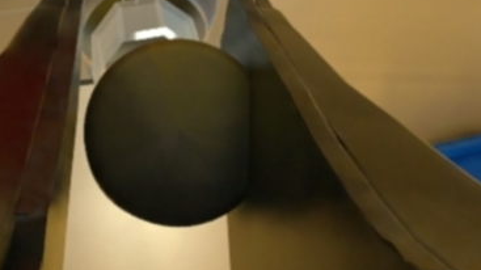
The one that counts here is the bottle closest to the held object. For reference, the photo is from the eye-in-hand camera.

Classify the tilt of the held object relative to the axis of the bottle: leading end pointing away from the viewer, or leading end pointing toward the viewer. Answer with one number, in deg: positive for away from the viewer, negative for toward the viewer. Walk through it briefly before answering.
Leading end at (167, 140)
10 mm back along its center line: (173, 135)
If it were straight, that would be at (173, 174)
The difference has a component of 31.7 px toward the viewer
At about 5.48 px/mm, that's 31.7 / 5.48 = 5.8 mm
Its back end leans asin(5.8 / 10) = 35° that way, so its leading end points away from the viewer
Answer: 35
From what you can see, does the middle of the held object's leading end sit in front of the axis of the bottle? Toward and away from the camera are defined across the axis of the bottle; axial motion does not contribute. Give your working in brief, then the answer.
Leading end at (167, 140), bottle at (151, 81)
Gap along the axis ≈ 12.1 mm
Pushed straight on, it lands at (161, 105)
Its miss has a component of 25.4 px away from the viewer
Scale that way ≈ 4.93 px/mm
Offset = 25.4 / 4.93 = 5.2 mm
Answer: No
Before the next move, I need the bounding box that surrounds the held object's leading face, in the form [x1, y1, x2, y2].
[85, 61, 246, 223]
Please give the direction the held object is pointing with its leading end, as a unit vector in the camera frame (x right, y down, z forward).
[-0.11, 0.14, 0.98]
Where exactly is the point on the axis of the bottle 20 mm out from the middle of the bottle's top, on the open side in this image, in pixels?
(160, 140)
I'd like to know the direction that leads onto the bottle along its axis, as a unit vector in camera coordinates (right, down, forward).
[-0.10, -0.47, 0.88]
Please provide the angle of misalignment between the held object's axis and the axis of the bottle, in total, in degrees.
36
